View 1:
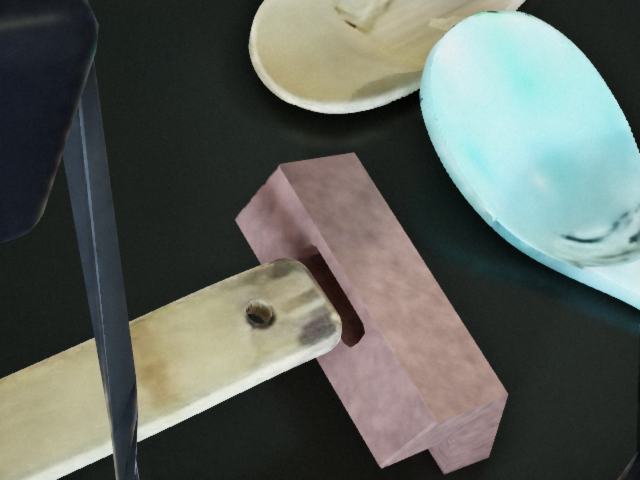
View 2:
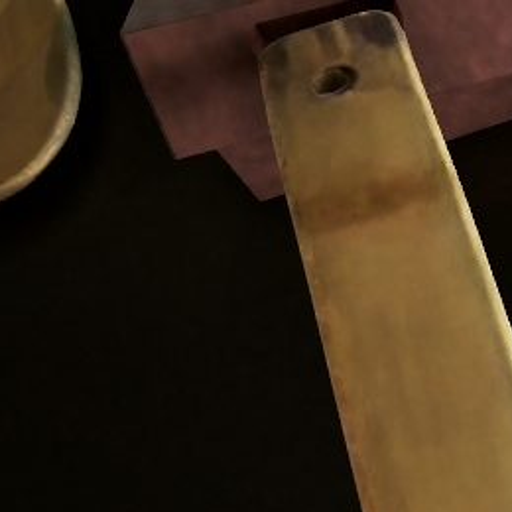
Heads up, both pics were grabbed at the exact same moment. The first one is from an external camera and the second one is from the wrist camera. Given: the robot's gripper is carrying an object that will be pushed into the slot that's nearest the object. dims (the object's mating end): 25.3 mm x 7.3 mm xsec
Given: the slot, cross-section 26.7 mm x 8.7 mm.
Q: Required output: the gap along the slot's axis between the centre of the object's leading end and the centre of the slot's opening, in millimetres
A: 3

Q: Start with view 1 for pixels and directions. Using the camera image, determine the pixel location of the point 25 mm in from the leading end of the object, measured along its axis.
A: x=233, y=337

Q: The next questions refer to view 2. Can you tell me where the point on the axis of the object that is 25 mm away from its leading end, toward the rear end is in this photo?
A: x=354, y=124

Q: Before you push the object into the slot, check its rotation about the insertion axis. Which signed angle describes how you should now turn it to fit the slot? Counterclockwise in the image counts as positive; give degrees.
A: -3°

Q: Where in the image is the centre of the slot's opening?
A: x=327, y=32

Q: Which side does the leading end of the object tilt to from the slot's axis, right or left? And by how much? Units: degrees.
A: 4° left

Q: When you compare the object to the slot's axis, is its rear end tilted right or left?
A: right

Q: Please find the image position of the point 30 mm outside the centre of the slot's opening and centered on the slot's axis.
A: x=337, y=86

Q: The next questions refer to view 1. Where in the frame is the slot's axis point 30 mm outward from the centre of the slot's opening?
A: x=236, y=320

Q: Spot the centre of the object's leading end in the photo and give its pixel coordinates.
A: x=323, y=296

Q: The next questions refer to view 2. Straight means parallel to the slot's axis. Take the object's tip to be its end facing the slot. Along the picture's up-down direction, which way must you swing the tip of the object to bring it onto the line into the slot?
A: Downward

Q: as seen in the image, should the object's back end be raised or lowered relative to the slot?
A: it should be raised.

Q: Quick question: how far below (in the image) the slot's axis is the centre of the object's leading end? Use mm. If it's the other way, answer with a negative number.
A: 0

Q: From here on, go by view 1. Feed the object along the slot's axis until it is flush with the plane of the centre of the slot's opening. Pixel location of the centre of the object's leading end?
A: x=331, y=294

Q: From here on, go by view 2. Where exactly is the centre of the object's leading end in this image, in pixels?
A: x=328, y=34

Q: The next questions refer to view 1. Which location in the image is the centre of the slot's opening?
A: x=330, y=295

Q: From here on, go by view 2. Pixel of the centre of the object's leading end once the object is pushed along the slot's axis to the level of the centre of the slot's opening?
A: x=327, y=30

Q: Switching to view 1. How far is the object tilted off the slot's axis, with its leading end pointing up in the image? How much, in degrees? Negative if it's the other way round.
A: 8
